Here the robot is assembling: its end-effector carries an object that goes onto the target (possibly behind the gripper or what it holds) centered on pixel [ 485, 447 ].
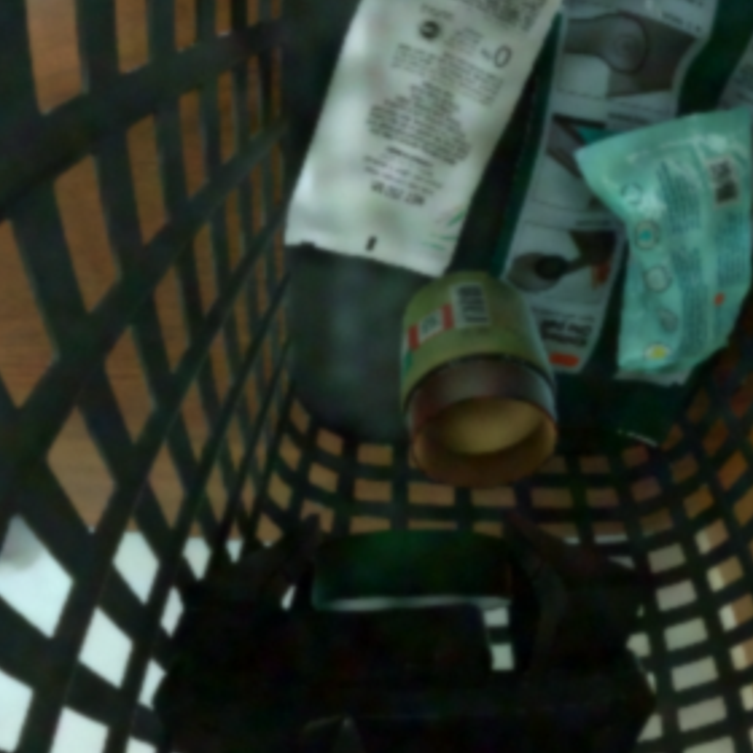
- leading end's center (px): (411, 553)
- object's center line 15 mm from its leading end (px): (412, 595)
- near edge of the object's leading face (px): (400, 528)
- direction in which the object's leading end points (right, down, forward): [-0.01, -0.85, 0.53]
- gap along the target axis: 43.3 mm
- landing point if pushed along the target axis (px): (410, 455)
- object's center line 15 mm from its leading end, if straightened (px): (412, 592)
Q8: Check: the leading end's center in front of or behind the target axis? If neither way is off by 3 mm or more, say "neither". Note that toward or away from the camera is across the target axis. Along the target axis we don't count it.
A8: neither
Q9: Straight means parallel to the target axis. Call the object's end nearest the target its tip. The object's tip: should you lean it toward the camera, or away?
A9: away
